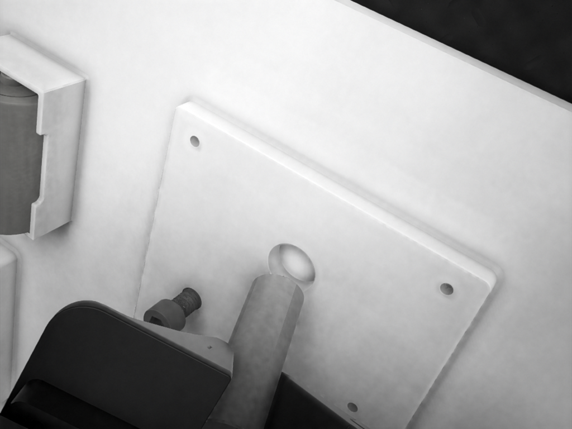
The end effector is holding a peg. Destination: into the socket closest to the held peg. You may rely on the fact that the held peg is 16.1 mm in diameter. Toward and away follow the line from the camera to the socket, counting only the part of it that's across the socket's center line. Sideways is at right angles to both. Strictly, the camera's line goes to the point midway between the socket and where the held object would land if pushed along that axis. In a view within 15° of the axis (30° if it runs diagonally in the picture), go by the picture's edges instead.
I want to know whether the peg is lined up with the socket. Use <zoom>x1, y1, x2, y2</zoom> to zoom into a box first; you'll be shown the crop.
<zoom>130, 139, 420, 429</zoom>
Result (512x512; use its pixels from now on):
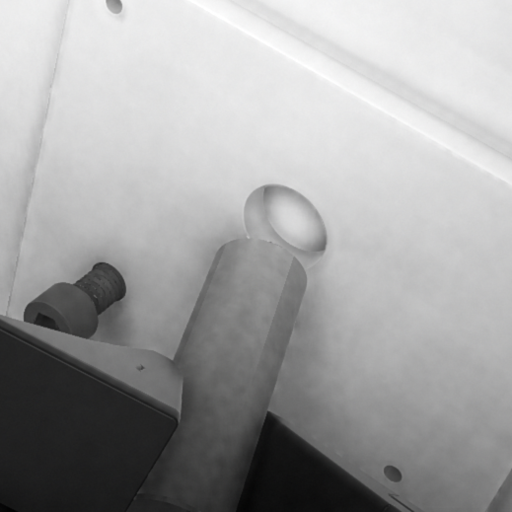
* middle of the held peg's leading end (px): (261, 270)
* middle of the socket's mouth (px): (283, 228)
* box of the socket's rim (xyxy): [243, 185, 325, 270]
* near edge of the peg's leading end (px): (286, 247)
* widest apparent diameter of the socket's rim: 95 px
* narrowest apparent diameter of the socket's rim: 70 px
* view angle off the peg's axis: 50 degrees
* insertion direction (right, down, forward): [0.50, -0.39, 0.77]
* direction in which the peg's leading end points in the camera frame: [0.25, -0.64, 0.73]
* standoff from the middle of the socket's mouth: 17.3 mm
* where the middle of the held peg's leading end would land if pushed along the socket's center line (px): (310, 224)
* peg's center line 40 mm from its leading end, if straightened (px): (115, 407)
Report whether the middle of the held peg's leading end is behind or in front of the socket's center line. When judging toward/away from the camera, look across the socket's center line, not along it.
in front
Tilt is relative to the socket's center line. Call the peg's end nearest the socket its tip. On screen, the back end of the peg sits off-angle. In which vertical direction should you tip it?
Up
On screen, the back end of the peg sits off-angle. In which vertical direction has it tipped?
Down
